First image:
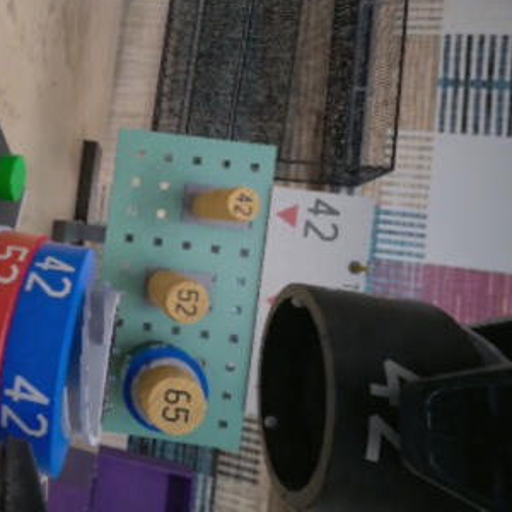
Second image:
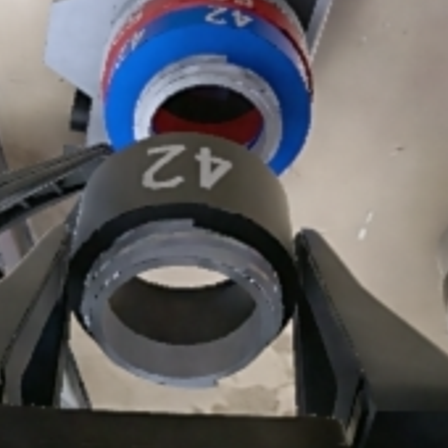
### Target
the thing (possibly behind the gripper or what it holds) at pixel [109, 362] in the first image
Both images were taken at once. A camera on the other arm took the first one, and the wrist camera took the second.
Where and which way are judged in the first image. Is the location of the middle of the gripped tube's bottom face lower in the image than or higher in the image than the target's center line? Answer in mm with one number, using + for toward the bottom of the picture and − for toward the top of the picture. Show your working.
Leading end at (286, 386), target at (109, 362)
Gap along the axis ≈ 41.9 mm
Pushed straight on, it lands at (110, 351)
Its miss has a component of 10.9 px toward the top of the picture
Scale that way ≈ 3.91 px/mm
Offset = 10.9 / 3.91 = 2.8 mm
So: -2.8
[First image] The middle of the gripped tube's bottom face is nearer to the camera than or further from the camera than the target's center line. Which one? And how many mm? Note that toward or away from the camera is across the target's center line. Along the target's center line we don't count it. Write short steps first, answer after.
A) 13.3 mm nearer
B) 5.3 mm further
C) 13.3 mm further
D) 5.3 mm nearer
The first image: leading end at (286, 386), target at (109, 362)
The second image: leading end at (184, 219), target at (207, 135)
Let g be the gap along the axis, d the offset away from the first image's camera, and s the offset downward in the first image
s ≈ -2.8 mm
In the first image it looks 41.7 mm out along the axis: 1.0 g + 0.03 d = 41.7
In the second image it looks -5.0 mm across the axis (right is positive): 1.0 d - 0.09 s = -5.0
Solving: g = 41.9 mm, d = -5.3 mm
So: D
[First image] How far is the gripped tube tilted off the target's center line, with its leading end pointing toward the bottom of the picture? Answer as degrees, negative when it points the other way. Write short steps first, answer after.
Leading end at (286, 386)
20 mm back along its center line: (382, 405)
If it were straight, that would be at (382, 406)
The difference has a component of 0.9 px toward the top of the picture
At about 4.69 px/mm, that's 0.9 / 4.69 = 0.2 mm
Its rear end leans asin(0.2 / 20) = 1° that way, so its leading end points toward the bottom of the picture
So: 1
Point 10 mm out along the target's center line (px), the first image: (147, 370)
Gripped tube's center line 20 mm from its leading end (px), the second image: (182, 276)
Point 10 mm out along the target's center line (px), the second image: (206, 155)
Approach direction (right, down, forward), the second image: [0.02, -0.65, 0.76]
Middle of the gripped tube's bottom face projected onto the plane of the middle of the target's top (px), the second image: (189, 125)
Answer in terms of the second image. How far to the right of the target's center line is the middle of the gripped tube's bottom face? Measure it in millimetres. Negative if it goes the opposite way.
-5.1
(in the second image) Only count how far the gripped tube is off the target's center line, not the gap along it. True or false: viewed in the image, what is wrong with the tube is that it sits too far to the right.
False
